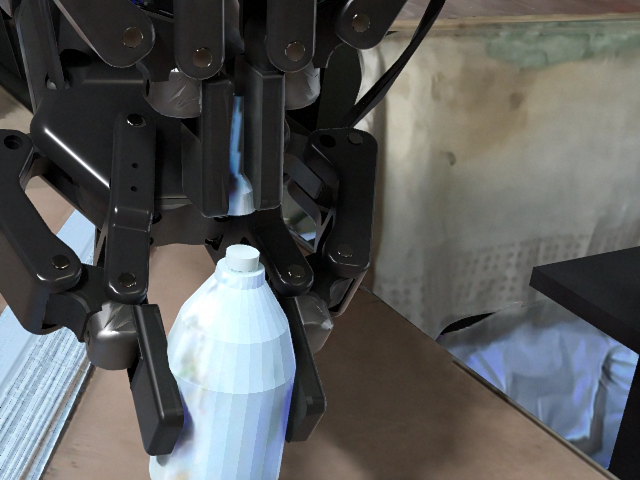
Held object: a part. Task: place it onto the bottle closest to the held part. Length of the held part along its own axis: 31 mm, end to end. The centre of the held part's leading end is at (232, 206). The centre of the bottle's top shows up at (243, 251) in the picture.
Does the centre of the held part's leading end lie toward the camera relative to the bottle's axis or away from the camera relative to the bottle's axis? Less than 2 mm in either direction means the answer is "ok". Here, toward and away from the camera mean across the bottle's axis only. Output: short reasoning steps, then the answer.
Bottom at (232, 206), bottle at (243, 251)
Gap along the axis ≈ 9.6 mm
Pushed straight on, it lands at (228, 238)
Its miss has a component of 11.5 px away from the camera
Scale that way ≈ 1.53 px/mm
Offset = 11.5 / 1.53 = 7.5 mm
Final answer: away
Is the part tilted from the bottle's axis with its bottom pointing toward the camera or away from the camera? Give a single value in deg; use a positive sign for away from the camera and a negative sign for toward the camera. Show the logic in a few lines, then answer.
If it were straight, the part would be seen about 67° from end-on
It's seen about 69° from end-on
Its top leans 69 - 67 = 2° away from the camera, so its bottom points toward the camera
Final answer: -2
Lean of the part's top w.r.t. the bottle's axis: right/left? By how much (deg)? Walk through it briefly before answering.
Bottom at (232, 206)
30 mm back along its center line: (239, 100)
If it were straight, that would be at (246, 102)
The difference has a component of 7.0 px left
At about 3.81 px/mm, that's 7.0 / 3.81 = 1.8 mm
Its top leans asin(1.8 / 30) = 3° that way, so its bottom points right
Final answer: left, 3 degrees
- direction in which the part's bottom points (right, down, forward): [-0.08, 0.92, 0.38]
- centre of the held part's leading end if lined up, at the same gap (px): (247, 219)
